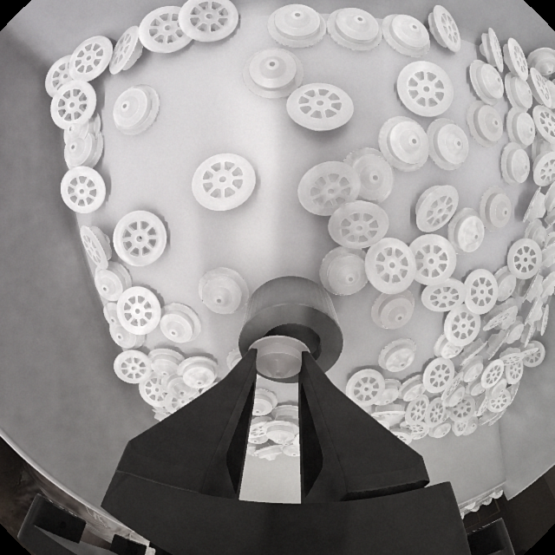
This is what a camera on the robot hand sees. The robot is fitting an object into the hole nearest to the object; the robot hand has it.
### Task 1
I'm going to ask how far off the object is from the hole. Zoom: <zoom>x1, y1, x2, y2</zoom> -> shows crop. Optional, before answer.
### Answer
<zoom>220, 290, 360, 430</zoom>
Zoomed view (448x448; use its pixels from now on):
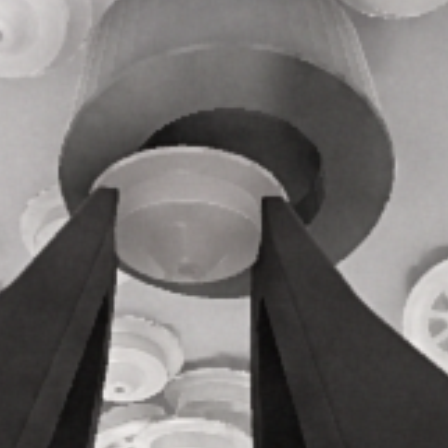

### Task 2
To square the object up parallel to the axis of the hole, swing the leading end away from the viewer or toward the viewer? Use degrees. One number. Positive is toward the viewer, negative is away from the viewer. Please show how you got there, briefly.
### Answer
If it were straight, the object would be seen about 41° from end-on
It's seen about 54° from end-on
Its rear end leans 54 - 41 = 13° away from the viewer, so its leading end points toward the viewer
Final answer: -13

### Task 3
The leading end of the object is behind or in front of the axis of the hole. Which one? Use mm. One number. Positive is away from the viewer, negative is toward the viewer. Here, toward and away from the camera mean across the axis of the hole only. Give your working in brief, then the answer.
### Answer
Leading end at (188, 203), hole at (227, 189)
Gap along the axis ≈ 3.8 mm
Pushed straight in, it lands at (189, 187)
Its miss has a component of 2.3 px toward the viewer
Scale that way ≈ 5.08 px/mm
Offset = 2.3 / 5.08 = 0.5 mm
Final answer: -0.5

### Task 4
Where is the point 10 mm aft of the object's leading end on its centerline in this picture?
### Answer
(186, 261)

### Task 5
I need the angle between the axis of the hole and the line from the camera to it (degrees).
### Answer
40°

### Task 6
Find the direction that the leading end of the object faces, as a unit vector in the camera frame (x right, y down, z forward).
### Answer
[0.04, -0.60, 0.80]

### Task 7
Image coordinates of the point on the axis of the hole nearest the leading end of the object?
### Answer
(227, 206)

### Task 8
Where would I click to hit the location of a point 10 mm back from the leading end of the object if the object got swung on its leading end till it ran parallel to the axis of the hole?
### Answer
(187, 252)
